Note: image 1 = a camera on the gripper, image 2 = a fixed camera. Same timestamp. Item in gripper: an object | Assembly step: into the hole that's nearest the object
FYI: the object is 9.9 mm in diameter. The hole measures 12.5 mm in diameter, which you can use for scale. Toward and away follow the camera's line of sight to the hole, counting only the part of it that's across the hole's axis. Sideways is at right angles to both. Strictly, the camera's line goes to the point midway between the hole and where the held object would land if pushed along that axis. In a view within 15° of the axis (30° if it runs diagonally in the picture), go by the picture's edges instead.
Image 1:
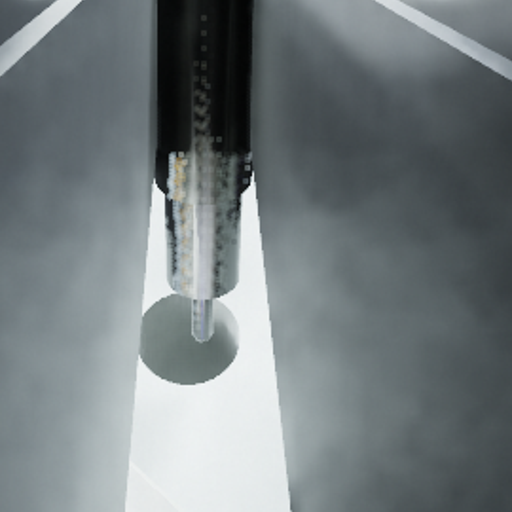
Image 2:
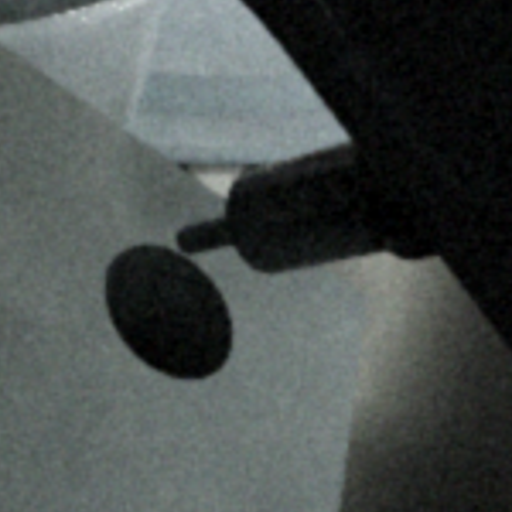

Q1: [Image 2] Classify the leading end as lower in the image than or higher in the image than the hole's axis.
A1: Higher
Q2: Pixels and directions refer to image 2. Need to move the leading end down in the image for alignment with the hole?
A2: Yes
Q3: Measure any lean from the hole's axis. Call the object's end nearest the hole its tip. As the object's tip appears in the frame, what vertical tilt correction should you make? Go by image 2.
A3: Tip tilted down
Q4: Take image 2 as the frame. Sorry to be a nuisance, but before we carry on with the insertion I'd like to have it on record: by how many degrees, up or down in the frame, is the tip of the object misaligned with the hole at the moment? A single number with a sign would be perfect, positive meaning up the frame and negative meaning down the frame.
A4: +18.0°
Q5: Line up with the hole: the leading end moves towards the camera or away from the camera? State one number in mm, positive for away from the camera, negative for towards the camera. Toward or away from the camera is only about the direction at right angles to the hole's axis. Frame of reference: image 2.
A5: 0
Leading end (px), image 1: x=202, y=338
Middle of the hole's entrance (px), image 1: x=188, y=337
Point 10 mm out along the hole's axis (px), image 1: x=186, y=295
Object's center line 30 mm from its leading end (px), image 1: x=204, y=109
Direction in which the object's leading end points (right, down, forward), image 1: [-0.02, 0.81, 0.59]
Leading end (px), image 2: x=180, y=242
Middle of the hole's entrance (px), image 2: x=171, y=310
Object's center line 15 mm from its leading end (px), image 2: x=322, y=206
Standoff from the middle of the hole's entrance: 6 mm
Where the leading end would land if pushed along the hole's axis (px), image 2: x=139, y=277
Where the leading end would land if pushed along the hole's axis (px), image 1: x=202, y=362
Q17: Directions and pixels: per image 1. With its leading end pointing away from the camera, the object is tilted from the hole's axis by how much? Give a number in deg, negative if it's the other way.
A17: -19.9
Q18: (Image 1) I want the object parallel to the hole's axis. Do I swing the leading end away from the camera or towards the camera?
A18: Away
